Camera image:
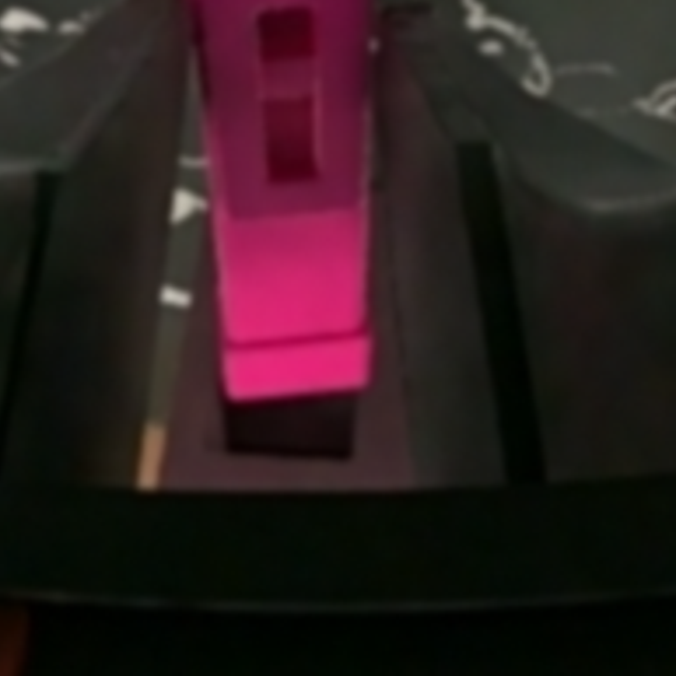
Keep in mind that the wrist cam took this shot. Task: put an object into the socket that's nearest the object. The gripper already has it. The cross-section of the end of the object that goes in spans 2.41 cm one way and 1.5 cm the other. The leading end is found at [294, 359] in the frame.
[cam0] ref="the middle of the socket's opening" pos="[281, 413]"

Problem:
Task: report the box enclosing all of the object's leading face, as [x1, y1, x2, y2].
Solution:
[223, 317, 368, 402]
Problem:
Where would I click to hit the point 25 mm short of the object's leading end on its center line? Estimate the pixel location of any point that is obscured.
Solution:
[292, 277]
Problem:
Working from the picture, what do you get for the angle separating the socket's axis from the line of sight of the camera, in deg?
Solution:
29.0°
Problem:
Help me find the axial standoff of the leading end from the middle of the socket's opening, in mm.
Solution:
19.4 mm
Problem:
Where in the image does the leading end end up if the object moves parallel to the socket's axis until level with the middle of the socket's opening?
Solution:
[297, 412]
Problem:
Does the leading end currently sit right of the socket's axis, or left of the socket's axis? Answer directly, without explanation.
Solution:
Right
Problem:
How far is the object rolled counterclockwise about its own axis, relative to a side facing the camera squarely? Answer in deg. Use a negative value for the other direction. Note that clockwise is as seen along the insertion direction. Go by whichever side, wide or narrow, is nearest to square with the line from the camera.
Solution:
4.6
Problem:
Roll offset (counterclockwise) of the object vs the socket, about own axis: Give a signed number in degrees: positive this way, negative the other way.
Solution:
11.1
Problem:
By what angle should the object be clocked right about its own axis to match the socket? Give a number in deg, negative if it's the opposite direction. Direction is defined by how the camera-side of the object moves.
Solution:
-11.1
